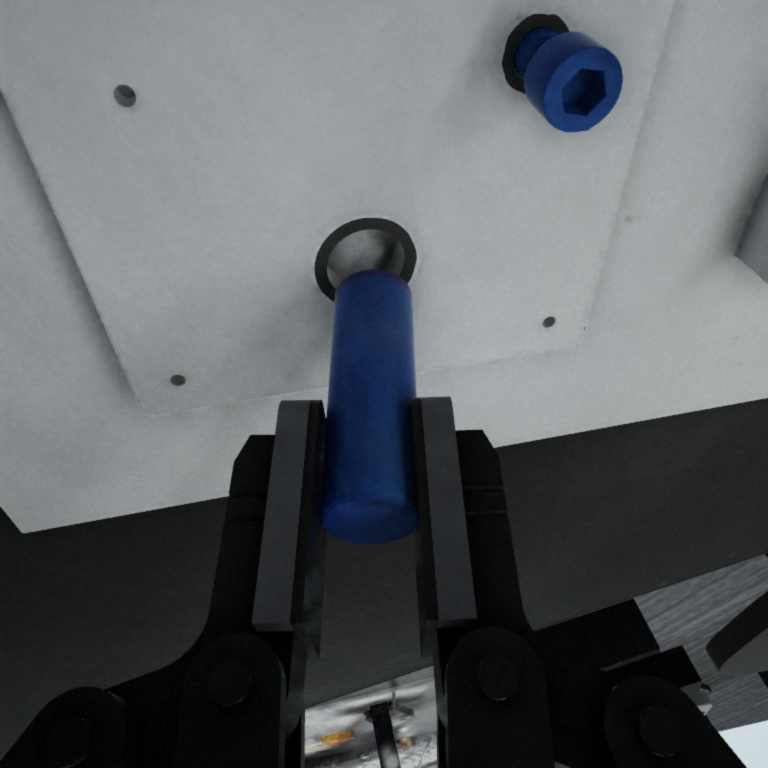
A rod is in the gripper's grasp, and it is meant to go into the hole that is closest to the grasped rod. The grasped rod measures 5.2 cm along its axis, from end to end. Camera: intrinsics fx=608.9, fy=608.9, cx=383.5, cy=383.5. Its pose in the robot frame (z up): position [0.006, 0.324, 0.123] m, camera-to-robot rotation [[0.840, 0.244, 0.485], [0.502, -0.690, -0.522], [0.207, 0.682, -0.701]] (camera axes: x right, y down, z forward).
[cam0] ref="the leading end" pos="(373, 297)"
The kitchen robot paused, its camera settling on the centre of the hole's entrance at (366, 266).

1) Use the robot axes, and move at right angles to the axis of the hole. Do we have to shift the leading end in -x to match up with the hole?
Yes
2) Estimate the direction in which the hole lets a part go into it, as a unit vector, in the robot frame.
[0.00, 0.00, -1.00]
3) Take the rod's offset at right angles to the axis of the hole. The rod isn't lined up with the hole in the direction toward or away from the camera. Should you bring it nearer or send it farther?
Nearer
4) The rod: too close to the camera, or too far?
Too far
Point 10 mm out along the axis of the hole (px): (376, 293)
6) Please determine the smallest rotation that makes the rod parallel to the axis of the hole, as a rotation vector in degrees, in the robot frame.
[-11, 7, 0]
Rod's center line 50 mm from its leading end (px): (371, 514)
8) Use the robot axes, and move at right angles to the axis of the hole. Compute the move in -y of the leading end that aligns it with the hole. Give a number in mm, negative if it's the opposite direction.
-3
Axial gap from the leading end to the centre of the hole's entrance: 6 mm
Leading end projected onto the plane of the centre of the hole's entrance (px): (368, 282)
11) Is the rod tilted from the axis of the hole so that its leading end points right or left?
Right
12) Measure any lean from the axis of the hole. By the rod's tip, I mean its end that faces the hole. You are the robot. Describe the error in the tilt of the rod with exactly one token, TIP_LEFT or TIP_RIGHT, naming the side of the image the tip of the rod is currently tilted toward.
TIP_RIGHT
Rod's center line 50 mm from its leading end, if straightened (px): (438, 489)
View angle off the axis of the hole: 35 deg
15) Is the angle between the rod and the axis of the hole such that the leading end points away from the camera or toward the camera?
Toward
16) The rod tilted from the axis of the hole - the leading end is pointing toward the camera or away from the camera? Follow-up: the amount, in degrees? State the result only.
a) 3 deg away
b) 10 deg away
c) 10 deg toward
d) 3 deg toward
d
